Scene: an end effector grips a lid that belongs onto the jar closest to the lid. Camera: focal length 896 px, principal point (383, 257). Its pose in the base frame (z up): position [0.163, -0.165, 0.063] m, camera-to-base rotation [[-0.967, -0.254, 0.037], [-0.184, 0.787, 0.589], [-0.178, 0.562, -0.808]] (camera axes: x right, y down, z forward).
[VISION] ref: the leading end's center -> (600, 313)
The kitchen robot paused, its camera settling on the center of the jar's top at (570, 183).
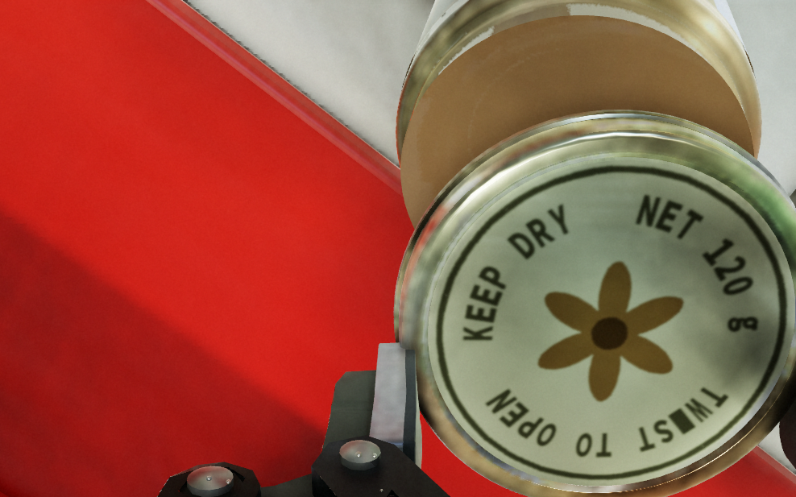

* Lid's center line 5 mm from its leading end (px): (605, 325)
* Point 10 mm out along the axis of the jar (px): (569, 209)
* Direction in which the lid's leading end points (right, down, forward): [0.03, -0.36, 0.93]
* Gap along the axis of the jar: 24.3 mm
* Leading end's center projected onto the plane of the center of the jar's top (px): (597, 239)
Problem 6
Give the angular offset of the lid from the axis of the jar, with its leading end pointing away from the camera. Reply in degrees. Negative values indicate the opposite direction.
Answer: 13
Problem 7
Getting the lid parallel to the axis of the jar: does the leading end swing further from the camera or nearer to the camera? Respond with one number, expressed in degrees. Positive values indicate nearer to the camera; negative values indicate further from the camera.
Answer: 13
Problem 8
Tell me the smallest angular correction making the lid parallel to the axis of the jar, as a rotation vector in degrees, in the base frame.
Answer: [-15, 6, 0]
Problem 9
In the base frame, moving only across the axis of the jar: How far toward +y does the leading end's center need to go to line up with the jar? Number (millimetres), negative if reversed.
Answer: -10.8
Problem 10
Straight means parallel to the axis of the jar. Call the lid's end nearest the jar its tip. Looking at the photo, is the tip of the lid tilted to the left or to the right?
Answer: To the left.
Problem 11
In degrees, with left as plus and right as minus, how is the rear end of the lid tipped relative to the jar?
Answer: -10°
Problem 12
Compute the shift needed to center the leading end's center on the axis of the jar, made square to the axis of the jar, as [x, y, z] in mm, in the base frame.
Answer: [9.1, -10.8, 0.0]
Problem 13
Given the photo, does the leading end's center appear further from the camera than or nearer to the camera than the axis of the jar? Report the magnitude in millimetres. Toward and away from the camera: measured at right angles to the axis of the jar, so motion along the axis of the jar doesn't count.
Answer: 13.1 mm further
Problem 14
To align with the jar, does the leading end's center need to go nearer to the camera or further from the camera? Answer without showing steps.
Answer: Nearer
